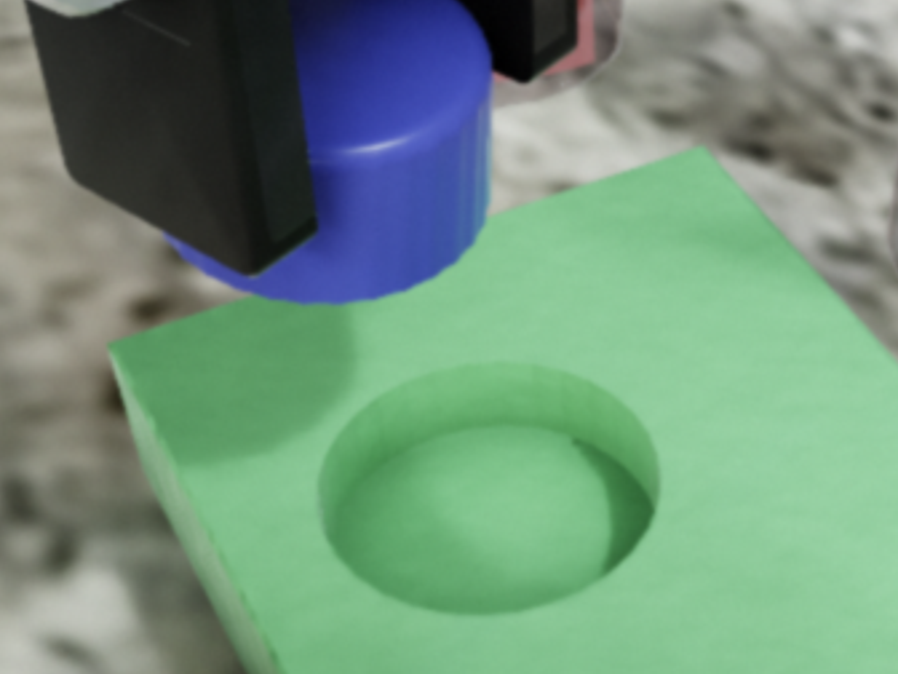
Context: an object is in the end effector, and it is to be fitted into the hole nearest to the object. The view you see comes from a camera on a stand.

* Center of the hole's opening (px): (490, 480)
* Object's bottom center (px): (323, 187)
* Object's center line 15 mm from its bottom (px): (319, 59)
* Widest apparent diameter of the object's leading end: 341 px
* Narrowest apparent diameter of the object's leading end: 221 px
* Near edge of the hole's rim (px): (511, 612)
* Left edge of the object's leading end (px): (148, 192)
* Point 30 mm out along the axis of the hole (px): (468, 260)
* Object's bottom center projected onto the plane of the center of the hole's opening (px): (360, 414)
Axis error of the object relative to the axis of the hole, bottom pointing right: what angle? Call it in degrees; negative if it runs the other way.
-6
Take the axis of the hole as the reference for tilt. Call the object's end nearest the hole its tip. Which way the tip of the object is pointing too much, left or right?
It points too much to the left.
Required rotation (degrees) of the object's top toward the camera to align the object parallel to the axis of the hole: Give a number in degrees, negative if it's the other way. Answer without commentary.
-3
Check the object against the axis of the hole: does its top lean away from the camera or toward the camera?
Toward
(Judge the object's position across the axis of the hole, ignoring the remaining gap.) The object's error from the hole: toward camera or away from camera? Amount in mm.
Away from camera, 11.9 mm.
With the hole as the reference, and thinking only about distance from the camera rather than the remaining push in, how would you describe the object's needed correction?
Closer to the camera
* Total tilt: 7 degrees
